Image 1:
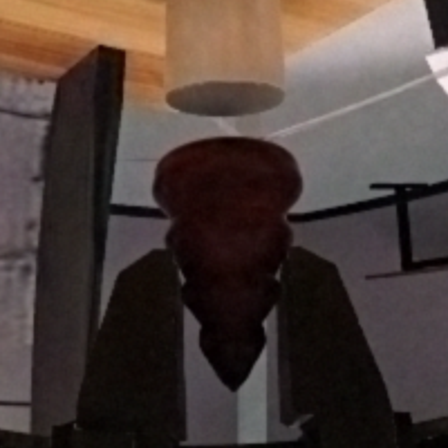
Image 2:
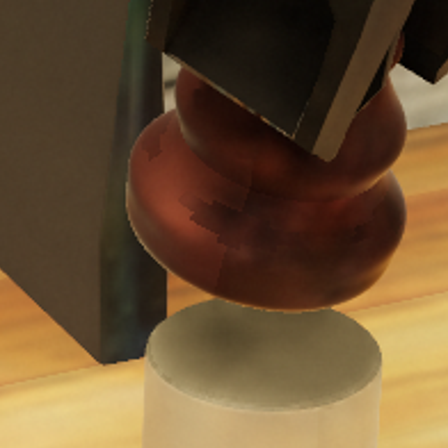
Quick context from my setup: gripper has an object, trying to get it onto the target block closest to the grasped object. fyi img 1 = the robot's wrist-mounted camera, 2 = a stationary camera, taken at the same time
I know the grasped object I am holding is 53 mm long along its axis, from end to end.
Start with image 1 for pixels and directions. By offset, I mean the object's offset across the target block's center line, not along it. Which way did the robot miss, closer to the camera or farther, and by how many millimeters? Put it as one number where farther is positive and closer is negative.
+2.3 mm

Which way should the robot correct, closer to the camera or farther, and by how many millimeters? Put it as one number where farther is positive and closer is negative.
-2.3 mm

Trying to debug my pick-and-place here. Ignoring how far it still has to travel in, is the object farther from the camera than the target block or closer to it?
Farther

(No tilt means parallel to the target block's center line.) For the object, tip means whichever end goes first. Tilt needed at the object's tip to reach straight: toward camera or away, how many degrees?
Toward, 13°
